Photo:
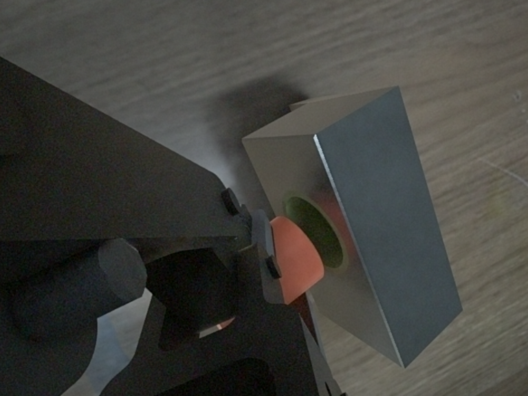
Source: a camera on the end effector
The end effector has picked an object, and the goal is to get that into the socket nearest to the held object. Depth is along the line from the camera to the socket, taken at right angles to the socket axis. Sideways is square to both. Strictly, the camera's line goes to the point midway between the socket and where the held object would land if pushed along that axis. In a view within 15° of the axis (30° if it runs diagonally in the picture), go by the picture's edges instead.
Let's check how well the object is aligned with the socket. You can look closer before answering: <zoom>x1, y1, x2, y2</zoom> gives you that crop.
<zoom>210, 150, 360, 300</zoom>
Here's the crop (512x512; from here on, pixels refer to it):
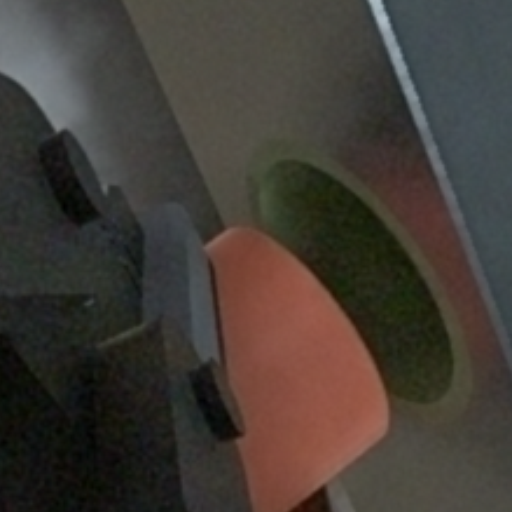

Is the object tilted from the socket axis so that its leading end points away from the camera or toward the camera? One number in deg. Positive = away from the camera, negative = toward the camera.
-2

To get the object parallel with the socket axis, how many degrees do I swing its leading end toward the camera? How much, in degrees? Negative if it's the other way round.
-2

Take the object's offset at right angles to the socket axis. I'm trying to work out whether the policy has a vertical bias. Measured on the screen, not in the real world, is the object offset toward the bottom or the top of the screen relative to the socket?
Bottom

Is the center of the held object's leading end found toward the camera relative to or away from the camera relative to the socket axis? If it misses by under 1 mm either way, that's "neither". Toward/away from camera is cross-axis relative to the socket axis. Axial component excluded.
Away

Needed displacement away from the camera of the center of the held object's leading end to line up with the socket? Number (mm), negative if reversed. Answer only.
-9.7
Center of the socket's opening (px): x=350, y=283
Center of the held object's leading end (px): x=303, y=332
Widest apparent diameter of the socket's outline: 289 px
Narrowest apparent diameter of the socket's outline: 116 px
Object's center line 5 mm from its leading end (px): x=264, y=361
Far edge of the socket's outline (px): x=308, y=313
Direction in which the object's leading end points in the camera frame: [0.79, -0.52, 0.32]
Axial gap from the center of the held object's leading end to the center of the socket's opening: 2.9 mm
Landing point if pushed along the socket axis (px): x=325, y=316
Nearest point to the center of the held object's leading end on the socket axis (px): x=326, y=300
